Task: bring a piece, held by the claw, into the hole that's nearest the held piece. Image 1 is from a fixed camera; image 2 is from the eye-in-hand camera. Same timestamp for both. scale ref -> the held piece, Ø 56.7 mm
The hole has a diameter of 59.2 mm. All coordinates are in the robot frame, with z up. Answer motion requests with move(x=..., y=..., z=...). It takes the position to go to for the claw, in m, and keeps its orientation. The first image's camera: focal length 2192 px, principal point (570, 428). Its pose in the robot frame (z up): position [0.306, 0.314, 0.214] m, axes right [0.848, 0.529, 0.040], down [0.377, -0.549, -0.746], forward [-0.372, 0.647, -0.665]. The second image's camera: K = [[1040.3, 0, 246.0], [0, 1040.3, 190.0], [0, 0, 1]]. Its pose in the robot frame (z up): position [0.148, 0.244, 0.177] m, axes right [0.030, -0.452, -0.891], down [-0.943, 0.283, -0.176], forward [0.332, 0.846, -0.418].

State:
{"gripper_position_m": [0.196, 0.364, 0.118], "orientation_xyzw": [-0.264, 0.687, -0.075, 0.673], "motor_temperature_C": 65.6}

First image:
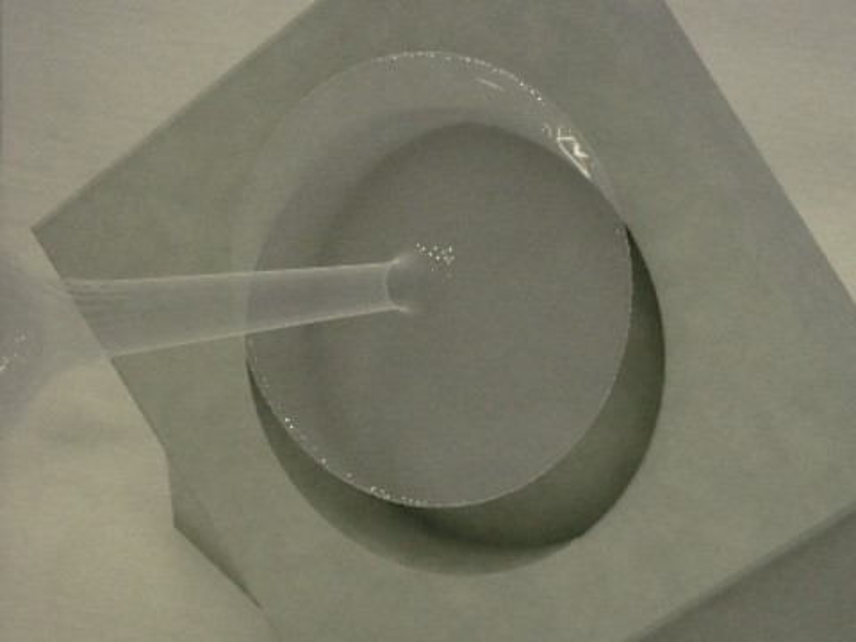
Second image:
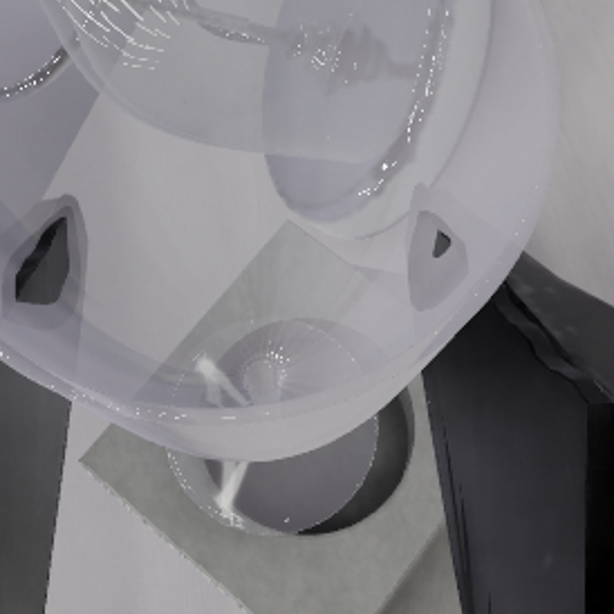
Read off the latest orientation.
[-0.264, 0.687, -0.075, 0.673]

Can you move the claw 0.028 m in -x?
move(x=0.168, y=0.364, z=0.118)
